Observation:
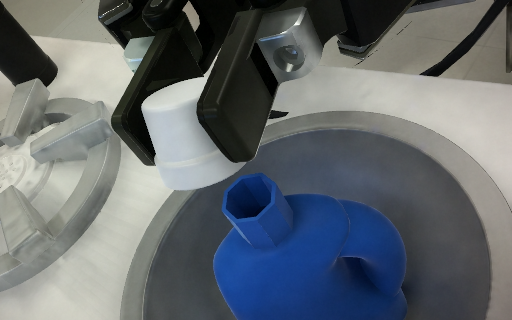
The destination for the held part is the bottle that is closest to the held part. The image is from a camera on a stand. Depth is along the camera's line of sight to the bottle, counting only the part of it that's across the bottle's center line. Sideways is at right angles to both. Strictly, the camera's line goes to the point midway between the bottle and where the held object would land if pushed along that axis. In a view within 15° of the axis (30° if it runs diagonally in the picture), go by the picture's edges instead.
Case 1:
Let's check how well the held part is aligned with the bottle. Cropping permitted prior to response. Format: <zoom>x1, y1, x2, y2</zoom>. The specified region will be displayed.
<zoom>140, 30, 420, 310</zoom>
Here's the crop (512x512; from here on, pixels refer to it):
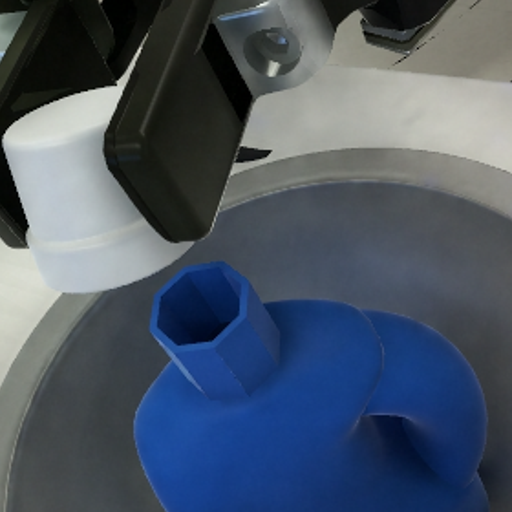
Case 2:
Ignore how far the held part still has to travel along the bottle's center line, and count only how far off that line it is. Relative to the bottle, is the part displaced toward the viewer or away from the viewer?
Toward the viewer
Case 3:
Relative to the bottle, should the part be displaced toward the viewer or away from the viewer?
Away from the viewer
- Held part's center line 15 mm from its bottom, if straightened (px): (76, 188)
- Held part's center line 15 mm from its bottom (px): (89, 162)
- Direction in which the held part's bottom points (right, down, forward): [0.28, 0.87, 0.41]
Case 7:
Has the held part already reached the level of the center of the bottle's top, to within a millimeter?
No
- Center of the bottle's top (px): (198, 305)
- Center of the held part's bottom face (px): (121, 250)
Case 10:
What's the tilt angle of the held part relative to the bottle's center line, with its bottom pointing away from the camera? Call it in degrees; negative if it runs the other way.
-21
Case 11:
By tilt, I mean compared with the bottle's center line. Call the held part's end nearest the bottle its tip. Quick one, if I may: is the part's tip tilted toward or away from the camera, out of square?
Toward
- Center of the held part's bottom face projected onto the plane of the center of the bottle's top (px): (192, 349)
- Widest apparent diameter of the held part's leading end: 166 px
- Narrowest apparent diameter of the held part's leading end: 65 px
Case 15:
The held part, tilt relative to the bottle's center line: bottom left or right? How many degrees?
14° left
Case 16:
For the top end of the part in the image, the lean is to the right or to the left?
right
